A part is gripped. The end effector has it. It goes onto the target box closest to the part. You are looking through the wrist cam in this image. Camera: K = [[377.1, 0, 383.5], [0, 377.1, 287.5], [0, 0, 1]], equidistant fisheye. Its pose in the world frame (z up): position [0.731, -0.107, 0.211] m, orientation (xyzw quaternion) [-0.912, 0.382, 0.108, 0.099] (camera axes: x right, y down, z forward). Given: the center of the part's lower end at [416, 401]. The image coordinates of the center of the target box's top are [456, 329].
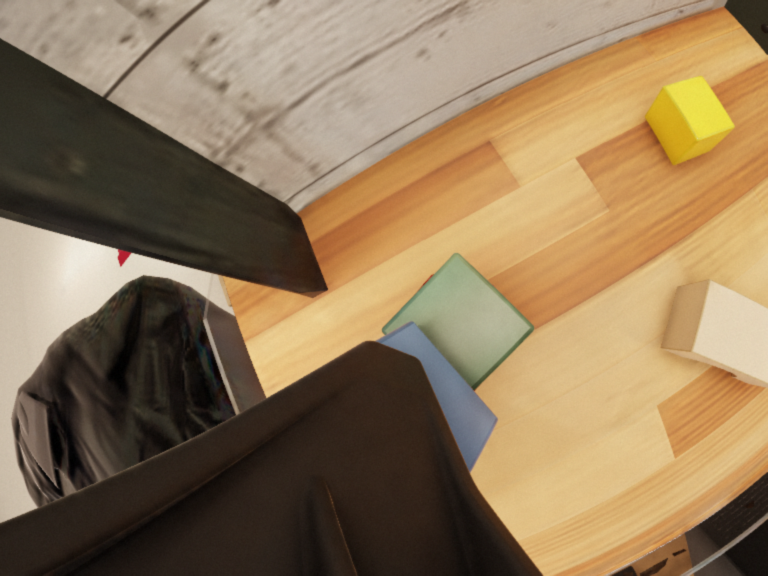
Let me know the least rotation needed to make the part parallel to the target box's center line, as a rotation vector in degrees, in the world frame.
[-1, 21, 0]
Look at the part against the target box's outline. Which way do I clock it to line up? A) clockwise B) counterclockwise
B
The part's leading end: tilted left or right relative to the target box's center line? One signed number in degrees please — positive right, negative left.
+14
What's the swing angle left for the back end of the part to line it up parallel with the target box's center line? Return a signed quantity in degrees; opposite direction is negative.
-14
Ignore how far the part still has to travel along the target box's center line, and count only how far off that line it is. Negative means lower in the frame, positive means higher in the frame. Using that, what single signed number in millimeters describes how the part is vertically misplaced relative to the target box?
-17.3 mm
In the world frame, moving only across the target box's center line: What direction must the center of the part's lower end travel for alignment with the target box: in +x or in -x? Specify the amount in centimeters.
1.85 cm +x
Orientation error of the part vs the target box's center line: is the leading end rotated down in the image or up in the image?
up
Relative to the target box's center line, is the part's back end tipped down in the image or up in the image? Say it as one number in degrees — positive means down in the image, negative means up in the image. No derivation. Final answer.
+15
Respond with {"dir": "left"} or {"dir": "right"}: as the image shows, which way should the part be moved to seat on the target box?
{"dir": "right"}
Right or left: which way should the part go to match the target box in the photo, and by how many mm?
Right, 8.9 mm
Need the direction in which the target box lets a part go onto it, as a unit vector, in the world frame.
[0.00, 0.00, -1.00]
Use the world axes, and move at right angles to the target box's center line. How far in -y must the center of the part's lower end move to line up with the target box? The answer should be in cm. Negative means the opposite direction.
-0.60
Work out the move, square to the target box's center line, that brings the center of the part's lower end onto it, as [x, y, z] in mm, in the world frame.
[18.5, 6.0, 0.0]
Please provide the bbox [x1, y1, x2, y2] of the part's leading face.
[344, 317, 501, 469]
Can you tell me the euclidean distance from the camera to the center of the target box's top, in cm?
9.6 cm
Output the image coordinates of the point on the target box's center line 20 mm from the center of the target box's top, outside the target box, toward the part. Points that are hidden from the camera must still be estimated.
[448, 330]
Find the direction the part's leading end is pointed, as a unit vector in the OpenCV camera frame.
[0.49, -0.17, 0.86]
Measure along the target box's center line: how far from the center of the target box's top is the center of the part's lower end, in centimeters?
Unclear when looking along the axis: probably 0.30 to 1.40 cm. A side view would help.
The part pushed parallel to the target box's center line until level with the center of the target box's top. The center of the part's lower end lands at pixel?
[421, 396]
